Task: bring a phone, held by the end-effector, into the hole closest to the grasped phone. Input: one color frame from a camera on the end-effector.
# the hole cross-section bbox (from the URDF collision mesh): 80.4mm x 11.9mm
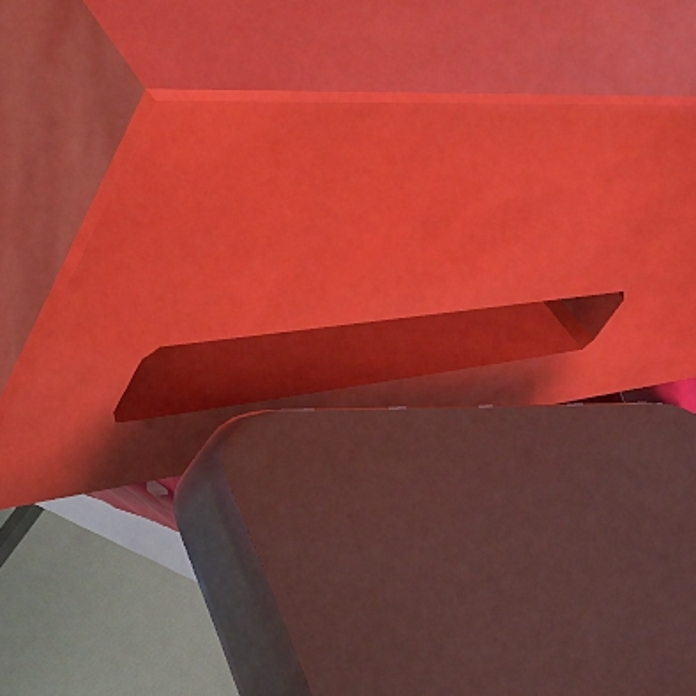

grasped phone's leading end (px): [459, 422]
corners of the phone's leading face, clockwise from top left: [229, 397], [683, 393], [639, 441], [190, 456]
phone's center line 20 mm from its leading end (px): [534, 568]
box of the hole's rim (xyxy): [106, 289, 631, 425]
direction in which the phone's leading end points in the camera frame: [-0.38, -0.74, 0.55]
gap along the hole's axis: 13.5 mm
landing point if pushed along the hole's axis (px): [397, 339]
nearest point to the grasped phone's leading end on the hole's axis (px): [462, 432]
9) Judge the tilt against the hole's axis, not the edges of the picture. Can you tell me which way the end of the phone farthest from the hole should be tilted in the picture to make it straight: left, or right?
Right
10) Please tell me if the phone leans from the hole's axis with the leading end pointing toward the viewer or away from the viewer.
away
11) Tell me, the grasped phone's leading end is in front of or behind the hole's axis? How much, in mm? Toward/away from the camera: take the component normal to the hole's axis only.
2.9 mm in front
